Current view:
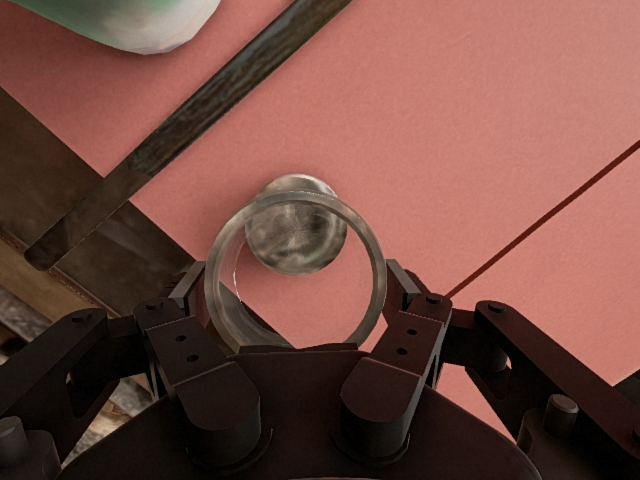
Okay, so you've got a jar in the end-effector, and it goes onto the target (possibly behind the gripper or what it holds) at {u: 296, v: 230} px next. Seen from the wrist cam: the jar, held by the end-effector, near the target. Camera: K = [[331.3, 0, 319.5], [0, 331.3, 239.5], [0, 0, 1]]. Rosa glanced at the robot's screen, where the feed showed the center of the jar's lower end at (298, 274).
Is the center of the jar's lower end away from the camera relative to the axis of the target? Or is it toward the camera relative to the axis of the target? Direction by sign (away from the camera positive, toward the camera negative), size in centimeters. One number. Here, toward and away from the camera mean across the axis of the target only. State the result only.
1.2

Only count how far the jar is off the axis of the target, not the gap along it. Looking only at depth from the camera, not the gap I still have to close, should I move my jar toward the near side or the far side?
Toward the near side.
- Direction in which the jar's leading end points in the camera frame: [-0.06, 0.06, 1.00]

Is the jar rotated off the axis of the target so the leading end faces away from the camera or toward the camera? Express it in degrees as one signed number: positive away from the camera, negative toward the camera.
21
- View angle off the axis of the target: 16°
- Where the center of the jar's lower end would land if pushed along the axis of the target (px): (298, 247)
